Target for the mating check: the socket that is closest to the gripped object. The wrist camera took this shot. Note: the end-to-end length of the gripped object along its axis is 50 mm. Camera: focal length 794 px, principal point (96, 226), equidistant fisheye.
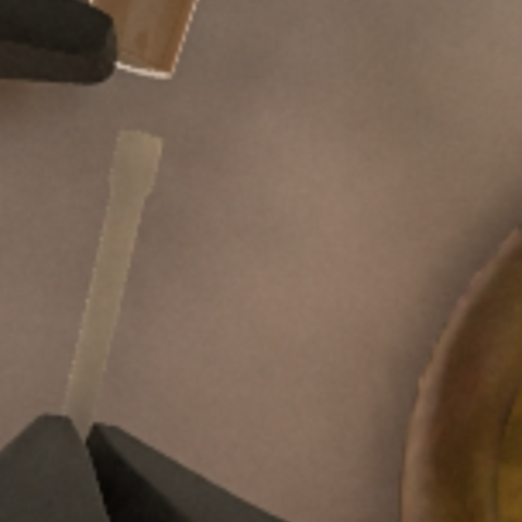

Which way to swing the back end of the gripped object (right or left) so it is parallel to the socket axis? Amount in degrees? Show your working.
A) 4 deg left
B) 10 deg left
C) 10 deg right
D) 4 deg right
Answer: Leading end at (142, 132)
20 mm back along its center line: (95, 336)
If it were straight, that would be at (80, 337)
The difference has a component of 15.0 px right
At about 10.5 px/mm, that's 15.0 / 10.5 = 1.4 mm
Its back end leans asin(1.4 / 20) = 4° that way, so its leading end points left
So: A
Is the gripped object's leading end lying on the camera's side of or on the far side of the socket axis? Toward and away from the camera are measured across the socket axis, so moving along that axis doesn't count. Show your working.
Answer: Leading end at (142, 132), socket at (123, 57)
Gap along the axis ≈ 5.7 mm
Pushed straight in, it lands at (159, 74)
Its miss has a component of 5.5 px away from the camera
Scale that way ≈ 1.72 px/mm
Offset = 5.5 / 1.72 = 3.2 mm
So: far side
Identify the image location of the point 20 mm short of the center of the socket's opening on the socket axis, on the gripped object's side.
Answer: (59, 272)
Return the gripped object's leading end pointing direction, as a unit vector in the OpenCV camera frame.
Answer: [0.21, -0.97, -0.13]
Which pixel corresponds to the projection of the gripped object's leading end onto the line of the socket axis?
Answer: (105, 118)
